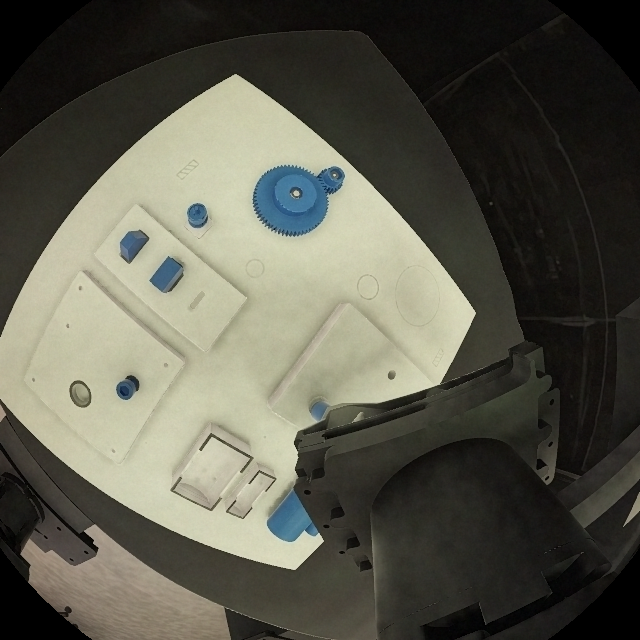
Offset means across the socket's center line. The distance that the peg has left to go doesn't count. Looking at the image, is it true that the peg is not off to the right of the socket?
Yes
